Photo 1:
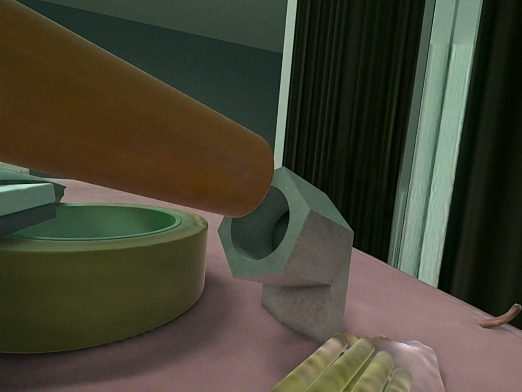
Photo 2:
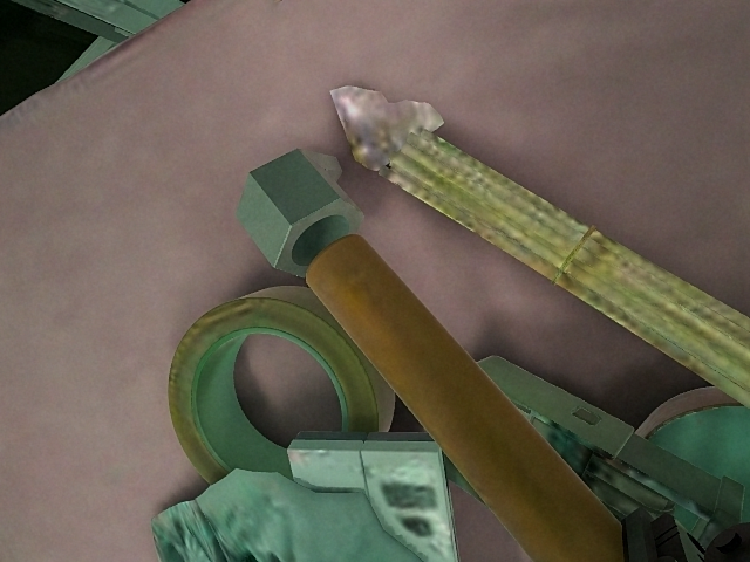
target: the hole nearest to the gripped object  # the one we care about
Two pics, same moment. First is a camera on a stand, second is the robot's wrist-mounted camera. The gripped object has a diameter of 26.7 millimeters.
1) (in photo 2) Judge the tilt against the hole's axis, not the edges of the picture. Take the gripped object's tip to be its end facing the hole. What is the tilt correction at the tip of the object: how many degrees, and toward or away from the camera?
5° away from the camera
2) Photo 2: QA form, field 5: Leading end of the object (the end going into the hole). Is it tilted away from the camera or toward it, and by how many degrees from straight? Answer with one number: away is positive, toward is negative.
-5°
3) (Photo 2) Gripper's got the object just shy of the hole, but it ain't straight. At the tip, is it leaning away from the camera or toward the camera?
Toward
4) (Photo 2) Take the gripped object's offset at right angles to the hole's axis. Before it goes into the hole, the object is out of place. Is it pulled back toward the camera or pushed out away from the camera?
Pulled back
